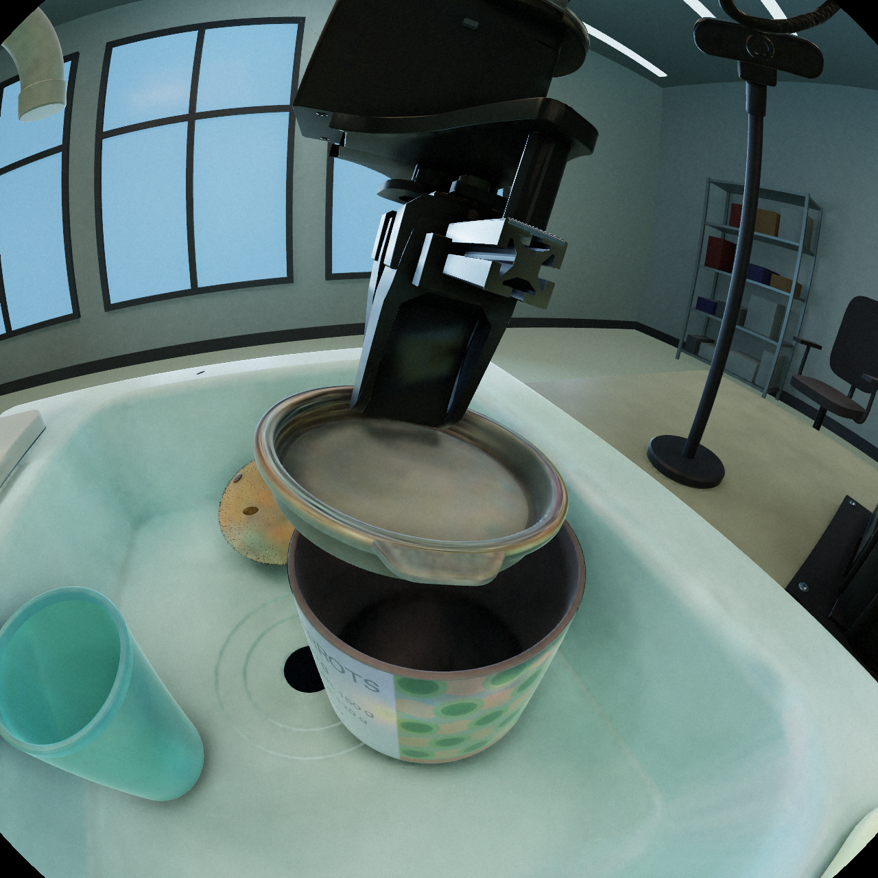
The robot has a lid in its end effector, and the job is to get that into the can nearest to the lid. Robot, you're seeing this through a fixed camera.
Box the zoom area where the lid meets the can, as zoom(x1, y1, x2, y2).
zoom(240, 280, 730, 770)
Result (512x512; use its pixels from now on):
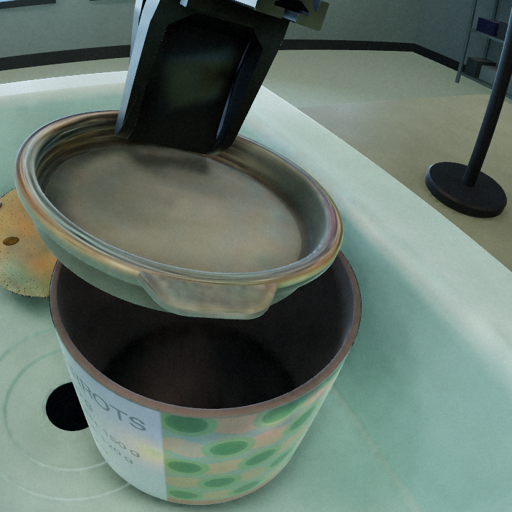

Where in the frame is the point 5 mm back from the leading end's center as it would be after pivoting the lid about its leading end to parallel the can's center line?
(176, 191)

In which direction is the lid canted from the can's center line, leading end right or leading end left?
left

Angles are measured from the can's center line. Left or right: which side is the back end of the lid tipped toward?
Right

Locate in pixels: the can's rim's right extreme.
(349, 276)

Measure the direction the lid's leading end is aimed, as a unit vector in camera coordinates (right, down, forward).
[-0.25, 0.88, 0.41]

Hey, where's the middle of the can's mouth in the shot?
(207, 275)

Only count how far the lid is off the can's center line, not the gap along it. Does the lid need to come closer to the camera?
Yes.

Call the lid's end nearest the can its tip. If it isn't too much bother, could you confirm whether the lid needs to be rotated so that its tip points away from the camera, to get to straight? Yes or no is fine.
Yes

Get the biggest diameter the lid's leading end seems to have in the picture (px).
288

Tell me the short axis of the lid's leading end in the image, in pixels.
159

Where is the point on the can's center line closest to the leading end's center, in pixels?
(209, 242)

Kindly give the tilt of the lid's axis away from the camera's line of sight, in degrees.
59

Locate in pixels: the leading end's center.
(176, 211)

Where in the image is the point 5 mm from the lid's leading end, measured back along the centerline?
(181, 190)

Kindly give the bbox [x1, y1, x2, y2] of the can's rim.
[58, 193, 353, 407]

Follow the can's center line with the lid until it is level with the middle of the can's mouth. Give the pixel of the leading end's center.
(175, 243)
